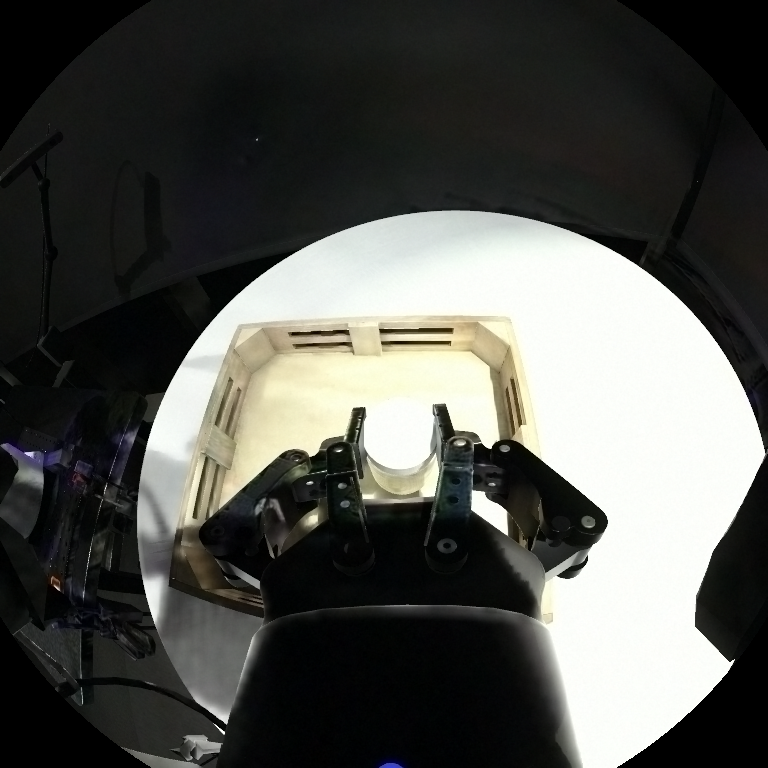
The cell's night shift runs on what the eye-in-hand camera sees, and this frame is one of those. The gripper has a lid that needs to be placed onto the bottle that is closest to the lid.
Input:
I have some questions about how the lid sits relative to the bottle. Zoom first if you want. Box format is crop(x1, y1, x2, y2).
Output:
crop(320, 360, 500, 540)
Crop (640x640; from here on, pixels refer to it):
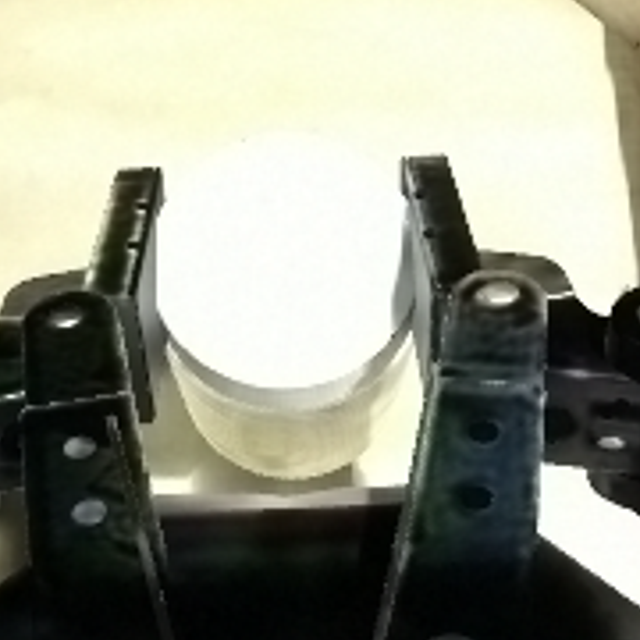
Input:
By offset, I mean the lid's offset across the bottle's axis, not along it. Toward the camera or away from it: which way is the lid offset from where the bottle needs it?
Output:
Toward
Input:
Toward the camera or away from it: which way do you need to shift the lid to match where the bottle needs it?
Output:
Away
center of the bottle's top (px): x=282, y=215
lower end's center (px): x=286, y=283
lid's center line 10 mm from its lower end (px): x=284, y=258
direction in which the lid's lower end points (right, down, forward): [0.08, 0.52, 0.85]
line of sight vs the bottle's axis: 26°
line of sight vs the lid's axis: 21°
